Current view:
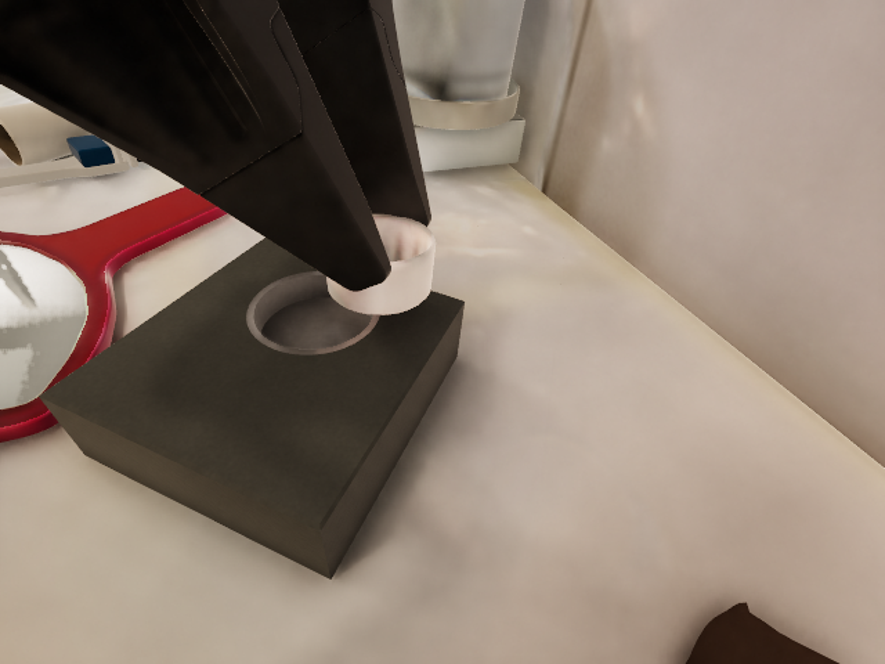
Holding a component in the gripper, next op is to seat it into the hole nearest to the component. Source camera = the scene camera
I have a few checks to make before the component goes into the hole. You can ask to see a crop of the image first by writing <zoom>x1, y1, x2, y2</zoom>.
<zoom>210, 70, 650, 510</zoom>
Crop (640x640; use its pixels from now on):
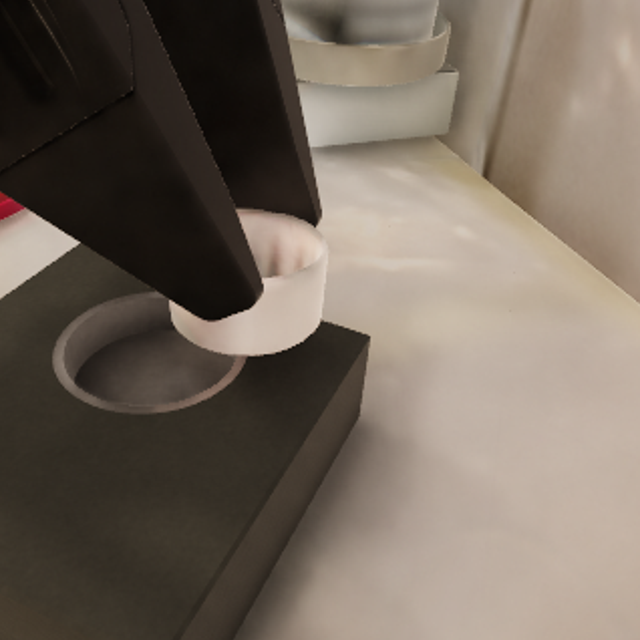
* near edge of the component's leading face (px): [255, 358]
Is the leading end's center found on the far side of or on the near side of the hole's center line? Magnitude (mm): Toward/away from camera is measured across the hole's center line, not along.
5.0 mm to the near side
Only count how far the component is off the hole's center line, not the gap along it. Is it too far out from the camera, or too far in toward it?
Too far in toward the camera, 5.0 mm.
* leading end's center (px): [247, 315]
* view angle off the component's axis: 58.3 degrees
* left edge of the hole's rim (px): [63, 352]
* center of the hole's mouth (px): [153, 346]
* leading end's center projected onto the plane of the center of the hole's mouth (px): [248, 357]
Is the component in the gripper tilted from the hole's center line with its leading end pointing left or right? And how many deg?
0.1 degrees left
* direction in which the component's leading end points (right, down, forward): [-0.06, 0.80, 0.60]
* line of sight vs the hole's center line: 50.8 degrees
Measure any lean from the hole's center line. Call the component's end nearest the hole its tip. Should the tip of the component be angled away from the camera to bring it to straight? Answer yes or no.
yes
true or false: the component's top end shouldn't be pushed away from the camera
true
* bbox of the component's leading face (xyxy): [172, 280, 321, 358]
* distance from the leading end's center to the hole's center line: 18.6 mm
